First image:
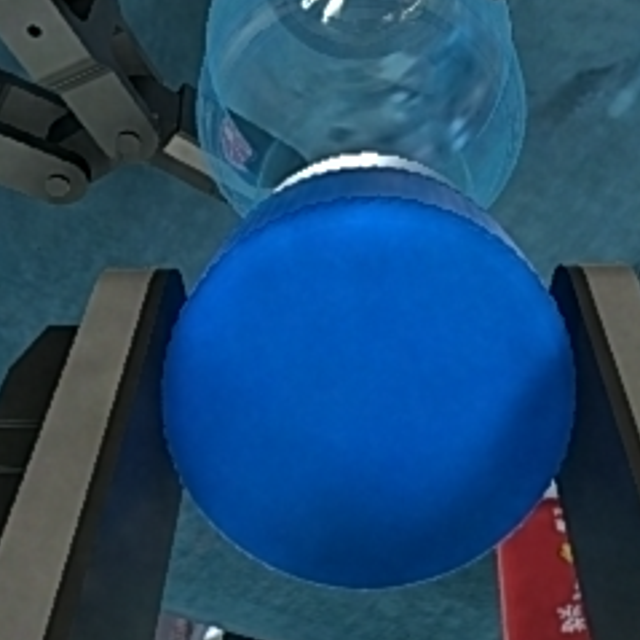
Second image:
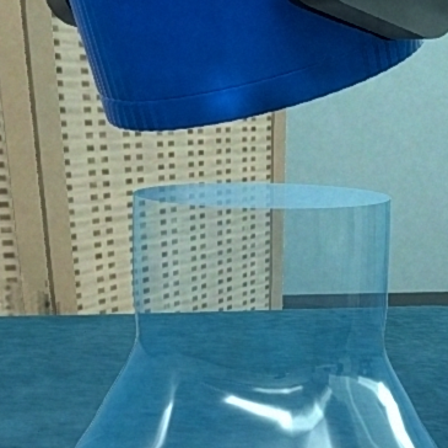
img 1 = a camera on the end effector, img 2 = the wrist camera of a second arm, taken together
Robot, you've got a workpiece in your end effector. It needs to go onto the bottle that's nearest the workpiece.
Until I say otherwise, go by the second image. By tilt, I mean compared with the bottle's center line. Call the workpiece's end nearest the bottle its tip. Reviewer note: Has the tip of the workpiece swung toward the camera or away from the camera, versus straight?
The tip has swung 12.5° away from the camera.
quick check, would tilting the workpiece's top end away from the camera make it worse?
no
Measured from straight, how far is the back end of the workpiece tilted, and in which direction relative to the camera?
12.5°, toward the camera
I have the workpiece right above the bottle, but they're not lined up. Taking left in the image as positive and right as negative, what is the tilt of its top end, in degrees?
14.5°
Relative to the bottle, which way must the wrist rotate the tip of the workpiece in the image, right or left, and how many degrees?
Left, 14.5 degrees
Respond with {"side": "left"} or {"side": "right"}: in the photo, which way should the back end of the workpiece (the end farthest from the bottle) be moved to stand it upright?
{"side": "right"}
